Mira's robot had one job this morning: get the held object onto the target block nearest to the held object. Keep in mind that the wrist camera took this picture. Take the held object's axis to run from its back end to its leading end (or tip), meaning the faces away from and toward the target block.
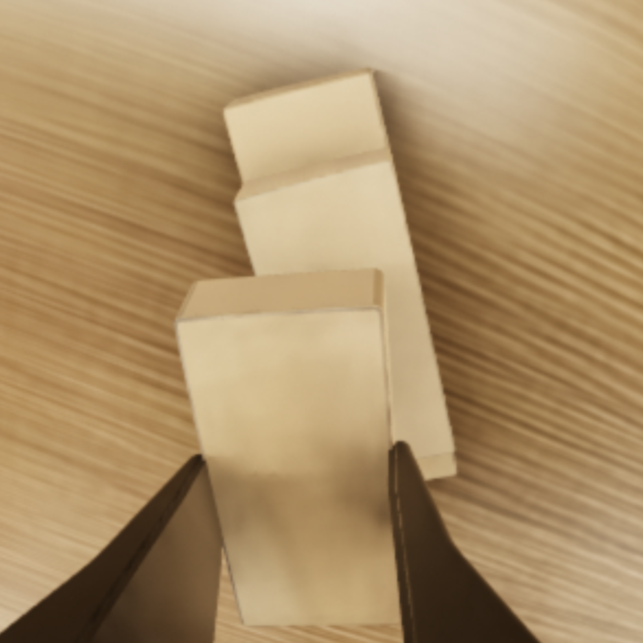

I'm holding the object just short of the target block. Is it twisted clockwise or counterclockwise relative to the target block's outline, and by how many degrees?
Clockwise, 9 degrees.
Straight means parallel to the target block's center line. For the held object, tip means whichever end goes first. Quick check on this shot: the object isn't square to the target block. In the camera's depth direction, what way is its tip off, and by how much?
Toward the camera, 3°
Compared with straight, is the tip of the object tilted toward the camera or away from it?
The tip is tilted 3° toward the camera.
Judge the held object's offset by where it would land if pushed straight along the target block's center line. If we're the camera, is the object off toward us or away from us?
away from us
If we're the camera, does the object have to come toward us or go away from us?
toward us
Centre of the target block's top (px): [350, 332]
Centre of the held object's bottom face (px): [307, 440]
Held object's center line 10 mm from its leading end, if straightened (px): [303, 471]
